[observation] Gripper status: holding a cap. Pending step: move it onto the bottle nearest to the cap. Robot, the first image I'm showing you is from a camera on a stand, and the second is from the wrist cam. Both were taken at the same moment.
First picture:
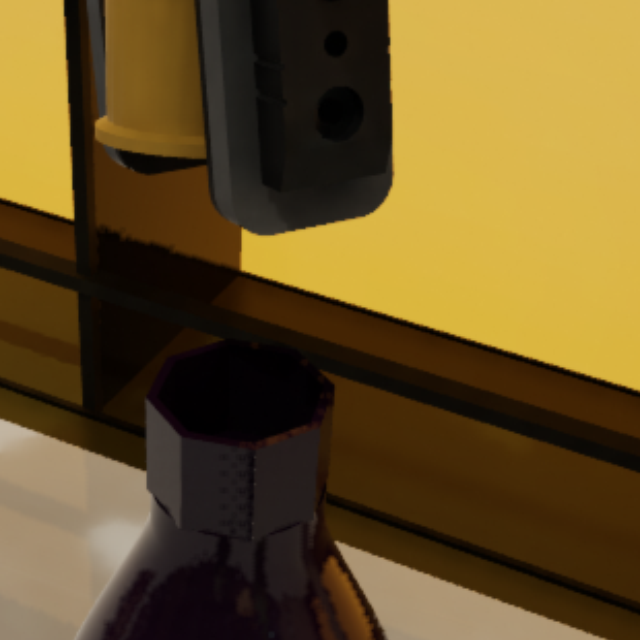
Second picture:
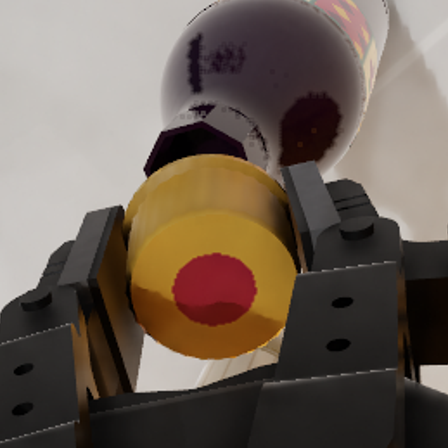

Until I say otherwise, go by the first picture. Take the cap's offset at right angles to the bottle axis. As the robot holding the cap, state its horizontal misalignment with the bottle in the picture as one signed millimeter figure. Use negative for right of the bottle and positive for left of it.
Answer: +3.4 mm

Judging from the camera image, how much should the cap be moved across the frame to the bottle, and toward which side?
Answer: 3.4 mm toward the right

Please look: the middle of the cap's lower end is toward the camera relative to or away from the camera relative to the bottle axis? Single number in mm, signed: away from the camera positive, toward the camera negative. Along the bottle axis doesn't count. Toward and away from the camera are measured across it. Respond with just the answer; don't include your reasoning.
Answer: 11.0

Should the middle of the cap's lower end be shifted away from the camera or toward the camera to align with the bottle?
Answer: Toward

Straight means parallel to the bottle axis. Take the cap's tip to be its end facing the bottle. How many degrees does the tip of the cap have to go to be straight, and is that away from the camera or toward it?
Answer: 17°, away from the camera

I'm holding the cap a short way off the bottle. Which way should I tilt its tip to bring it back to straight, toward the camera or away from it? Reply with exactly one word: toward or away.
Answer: away
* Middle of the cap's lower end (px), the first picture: [221, 136]
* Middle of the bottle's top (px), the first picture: [241, 390]
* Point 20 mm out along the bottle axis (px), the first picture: [244, 267]
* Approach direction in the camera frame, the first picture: [-0.04, 0.83, 0.56]
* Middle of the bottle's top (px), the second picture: [198, 177]
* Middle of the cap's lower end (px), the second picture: [209, 236]
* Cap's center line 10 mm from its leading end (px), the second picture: [212, 261]
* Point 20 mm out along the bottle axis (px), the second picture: [172, 209]
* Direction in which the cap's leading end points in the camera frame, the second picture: [-0.03, -0.47, 0.88]
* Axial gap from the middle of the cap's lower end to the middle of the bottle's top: 33.3 mm
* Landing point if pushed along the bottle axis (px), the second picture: [248, 177]
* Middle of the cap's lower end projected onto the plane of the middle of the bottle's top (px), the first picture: [218, 344]

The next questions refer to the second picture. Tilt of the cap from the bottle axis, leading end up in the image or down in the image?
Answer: Up

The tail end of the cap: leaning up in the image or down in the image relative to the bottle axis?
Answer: Down
